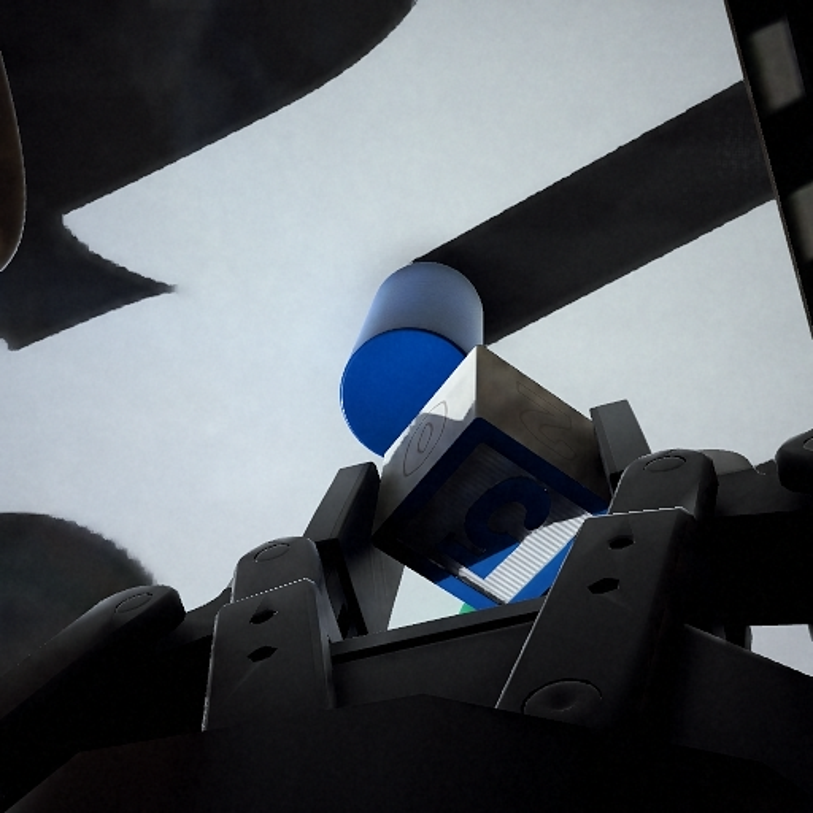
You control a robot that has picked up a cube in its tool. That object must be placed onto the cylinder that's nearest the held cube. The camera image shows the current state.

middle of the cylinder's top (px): [410, 398]
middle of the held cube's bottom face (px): [491, 442]
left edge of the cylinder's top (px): [338, 393]
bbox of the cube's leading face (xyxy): [383, 340, 603, 534]
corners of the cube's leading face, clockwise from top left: [479, 340], [603, 428], [502, 534], [383, 455]
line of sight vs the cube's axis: 28°
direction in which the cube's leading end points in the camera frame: [0.06, -0.44, 0.90]
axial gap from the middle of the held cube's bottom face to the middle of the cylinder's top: 15.1 mm
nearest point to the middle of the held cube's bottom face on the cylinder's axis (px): [405, 425]
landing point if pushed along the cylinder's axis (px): [490, 413]
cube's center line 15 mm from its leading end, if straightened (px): [492, 475]
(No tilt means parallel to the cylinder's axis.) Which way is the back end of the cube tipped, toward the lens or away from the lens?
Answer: Away from the lens
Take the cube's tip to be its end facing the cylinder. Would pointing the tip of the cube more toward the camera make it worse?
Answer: Yes
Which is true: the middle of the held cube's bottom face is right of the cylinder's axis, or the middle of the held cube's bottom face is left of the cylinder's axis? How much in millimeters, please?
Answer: 16.5 mm right
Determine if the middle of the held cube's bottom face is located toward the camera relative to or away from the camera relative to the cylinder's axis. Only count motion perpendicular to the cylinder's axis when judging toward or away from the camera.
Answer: away
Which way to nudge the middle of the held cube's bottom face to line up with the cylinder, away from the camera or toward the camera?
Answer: toward
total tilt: 5°
